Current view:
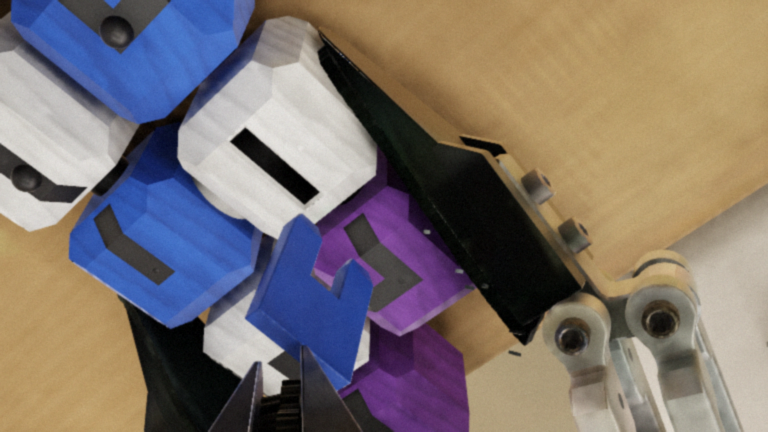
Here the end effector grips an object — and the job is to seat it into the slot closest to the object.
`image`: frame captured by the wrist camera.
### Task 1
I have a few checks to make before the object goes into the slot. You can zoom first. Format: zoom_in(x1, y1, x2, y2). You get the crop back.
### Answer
zoom_in(70, 20, 470, 420)
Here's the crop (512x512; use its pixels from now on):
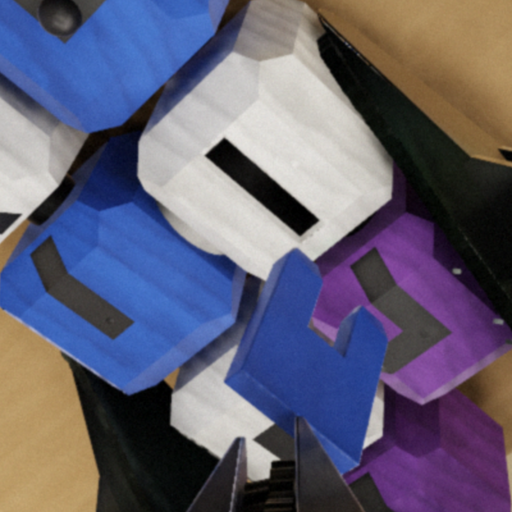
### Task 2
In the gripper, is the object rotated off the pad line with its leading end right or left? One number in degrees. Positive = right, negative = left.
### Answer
+14.6
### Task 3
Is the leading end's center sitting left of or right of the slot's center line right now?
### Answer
right
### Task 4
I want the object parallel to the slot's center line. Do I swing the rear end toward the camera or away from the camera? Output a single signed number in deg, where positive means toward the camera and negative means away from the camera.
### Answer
+2.8
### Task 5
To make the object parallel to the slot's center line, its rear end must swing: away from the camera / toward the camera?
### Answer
toward
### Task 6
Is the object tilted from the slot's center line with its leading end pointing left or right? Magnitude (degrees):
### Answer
right, 7.5 degrees
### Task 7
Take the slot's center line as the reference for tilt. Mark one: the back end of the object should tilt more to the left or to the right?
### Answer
right
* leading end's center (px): (337, 287)
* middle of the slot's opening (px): (263, 190)
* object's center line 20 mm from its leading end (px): (297, 409)
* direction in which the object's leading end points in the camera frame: [0.14, -0.57, 0.81]
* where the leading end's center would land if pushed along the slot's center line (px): (345, 207)
